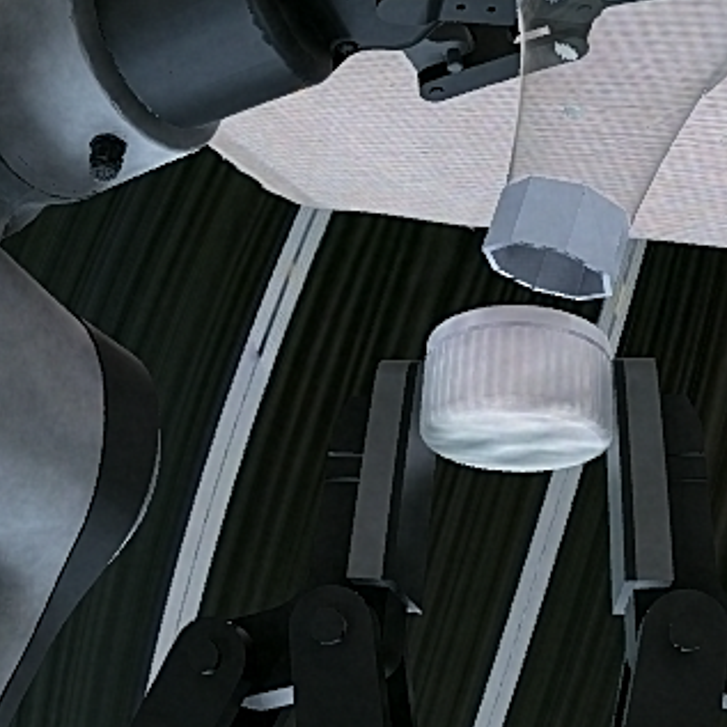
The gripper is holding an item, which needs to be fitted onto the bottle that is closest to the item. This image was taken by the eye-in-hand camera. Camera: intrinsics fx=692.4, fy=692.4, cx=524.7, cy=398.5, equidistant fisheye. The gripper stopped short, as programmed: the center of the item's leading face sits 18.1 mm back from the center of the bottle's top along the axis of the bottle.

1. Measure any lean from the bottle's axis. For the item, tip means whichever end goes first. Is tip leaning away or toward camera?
away
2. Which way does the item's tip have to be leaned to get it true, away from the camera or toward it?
Toward
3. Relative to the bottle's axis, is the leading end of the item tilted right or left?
left
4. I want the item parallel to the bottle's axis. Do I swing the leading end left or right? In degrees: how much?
right, 14°
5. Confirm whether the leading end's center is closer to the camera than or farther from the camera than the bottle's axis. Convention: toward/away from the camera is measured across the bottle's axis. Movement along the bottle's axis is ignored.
closer
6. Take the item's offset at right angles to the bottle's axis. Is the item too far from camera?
No
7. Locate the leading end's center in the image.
[519, 351]
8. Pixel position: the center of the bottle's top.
[547, 272]
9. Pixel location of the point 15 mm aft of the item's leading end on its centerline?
[516, 433]
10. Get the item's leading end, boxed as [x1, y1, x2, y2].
[428, 304, 610, 388]
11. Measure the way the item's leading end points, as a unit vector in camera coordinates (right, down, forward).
[0.02, -0.92, 0.39]
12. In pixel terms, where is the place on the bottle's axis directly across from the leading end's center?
[519, 361]
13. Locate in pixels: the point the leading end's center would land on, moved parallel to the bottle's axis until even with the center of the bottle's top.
[548, 257]
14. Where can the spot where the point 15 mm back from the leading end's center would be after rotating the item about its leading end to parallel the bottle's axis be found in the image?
[492, 435]
